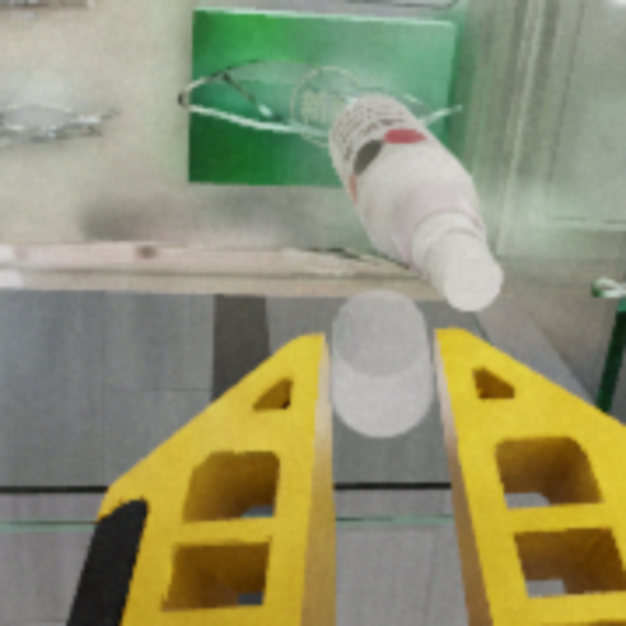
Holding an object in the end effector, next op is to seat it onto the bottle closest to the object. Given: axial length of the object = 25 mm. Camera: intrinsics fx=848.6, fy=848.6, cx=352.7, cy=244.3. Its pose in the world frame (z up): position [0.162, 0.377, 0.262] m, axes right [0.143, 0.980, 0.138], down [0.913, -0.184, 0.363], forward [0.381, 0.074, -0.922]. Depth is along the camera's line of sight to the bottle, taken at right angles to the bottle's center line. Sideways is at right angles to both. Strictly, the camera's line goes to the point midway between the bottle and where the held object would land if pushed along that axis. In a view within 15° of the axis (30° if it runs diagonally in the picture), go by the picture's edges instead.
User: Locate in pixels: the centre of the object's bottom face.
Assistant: (379, 333)
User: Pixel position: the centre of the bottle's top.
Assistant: (472, 284)
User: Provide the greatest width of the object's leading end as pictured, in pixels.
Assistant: 93
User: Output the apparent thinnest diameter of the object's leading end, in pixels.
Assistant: 87
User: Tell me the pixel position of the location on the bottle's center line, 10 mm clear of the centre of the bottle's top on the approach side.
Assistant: (487, 306)
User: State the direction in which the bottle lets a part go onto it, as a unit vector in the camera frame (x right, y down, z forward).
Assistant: [-0.14, -0.36, 0.92]
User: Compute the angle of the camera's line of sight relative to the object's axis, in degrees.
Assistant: 20.3
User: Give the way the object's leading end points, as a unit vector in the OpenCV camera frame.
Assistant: [0.02, -0.25, 0.97]
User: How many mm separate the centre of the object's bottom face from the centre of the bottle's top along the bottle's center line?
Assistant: 16 mm
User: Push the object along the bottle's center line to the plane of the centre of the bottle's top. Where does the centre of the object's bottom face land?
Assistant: (365, 295)
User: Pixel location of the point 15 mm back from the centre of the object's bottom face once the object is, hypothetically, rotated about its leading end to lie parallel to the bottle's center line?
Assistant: (394, 376)
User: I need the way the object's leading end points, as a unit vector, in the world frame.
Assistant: [0.15, 0.14, -0.98]
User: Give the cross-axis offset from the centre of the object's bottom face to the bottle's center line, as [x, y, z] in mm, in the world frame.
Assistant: [2.0, 21.1, 0.0]
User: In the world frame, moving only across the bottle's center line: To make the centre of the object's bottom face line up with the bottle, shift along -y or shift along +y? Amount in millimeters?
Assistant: 21 mm +y
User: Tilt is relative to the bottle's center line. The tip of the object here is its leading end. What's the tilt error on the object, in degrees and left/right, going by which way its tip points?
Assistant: 4.8° right
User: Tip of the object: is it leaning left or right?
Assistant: Right.
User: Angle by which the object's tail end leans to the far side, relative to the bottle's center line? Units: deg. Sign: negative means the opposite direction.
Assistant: -10.4
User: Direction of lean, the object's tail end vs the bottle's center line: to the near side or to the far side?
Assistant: Near side
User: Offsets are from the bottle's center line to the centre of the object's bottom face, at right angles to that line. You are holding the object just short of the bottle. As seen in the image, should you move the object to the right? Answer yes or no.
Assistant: Yes
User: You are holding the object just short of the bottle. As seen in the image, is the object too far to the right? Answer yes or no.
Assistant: No
